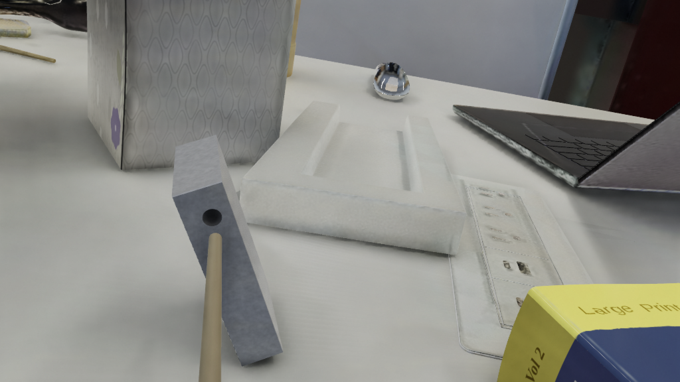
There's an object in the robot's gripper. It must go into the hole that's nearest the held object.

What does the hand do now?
Tilt the object's tail end 4° right and 7° towards the camera, pivoting on its leading end. Shift the object 2 mm towards the camera. Then guide it straight in.
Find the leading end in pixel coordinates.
(215, 237)
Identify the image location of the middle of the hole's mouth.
(212, 217)
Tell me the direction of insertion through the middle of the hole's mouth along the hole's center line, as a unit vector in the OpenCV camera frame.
[-0.24, -0.40, 0.88]
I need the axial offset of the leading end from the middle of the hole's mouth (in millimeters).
10
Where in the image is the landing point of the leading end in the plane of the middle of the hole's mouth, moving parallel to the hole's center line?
(214, 221)
